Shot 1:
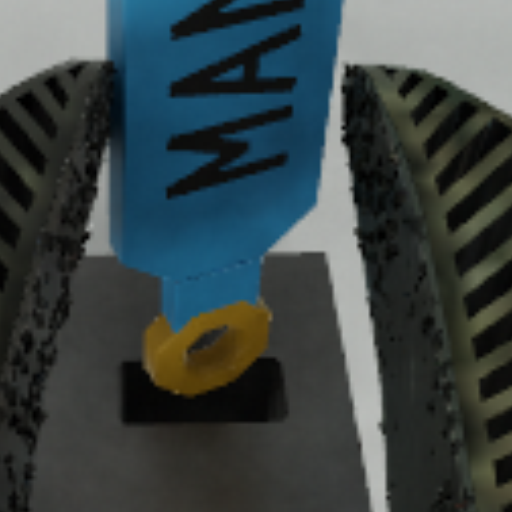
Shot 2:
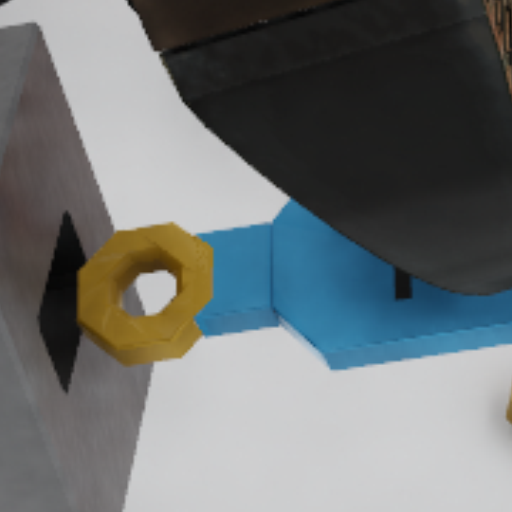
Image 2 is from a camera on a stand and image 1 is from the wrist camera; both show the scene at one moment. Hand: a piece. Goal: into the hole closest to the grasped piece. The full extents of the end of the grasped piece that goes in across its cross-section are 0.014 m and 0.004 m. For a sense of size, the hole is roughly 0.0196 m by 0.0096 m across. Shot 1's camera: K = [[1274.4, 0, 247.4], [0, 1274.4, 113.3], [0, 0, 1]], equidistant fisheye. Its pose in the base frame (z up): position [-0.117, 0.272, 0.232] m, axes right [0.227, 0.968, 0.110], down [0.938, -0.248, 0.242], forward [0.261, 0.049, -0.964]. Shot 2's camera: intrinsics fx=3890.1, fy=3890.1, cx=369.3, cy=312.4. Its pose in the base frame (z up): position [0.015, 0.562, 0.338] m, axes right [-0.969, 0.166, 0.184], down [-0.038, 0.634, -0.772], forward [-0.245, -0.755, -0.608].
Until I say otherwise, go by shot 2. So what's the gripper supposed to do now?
Roll the piece 22 deg clockwise, as seen from its back end. Then guide it straight in.
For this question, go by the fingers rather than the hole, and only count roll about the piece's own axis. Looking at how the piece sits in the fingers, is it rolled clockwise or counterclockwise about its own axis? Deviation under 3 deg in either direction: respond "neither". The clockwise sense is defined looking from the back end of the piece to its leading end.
counterclockwise
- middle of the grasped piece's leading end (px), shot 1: x=204, y=378
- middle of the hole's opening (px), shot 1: x=201, y=390
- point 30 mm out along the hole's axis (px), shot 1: x=214, y=204
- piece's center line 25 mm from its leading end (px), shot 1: x=214, y=223
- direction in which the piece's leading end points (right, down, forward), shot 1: [-0.06, 0.78, 0.63]
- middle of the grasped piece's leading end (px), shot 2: x=81, y=304
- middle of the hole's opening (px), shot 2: x=66, y=300
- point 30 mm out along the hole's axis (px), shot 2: x=357, y=252
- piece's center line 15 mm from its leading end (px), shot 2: x=227, y=281
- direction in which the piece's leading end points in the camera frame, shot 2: [-0.97, 0.15, 0.21]
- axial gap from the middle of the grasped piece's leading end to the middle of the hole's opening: 2 mm
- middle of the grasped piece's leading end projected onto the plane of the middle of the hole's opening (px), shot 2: x=67, y=306
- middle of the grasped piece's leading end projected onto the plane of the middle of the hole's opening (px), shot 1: x=204, y=387
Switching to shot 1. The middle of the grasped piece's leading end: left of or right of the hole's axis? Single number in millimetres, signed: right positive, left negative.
0
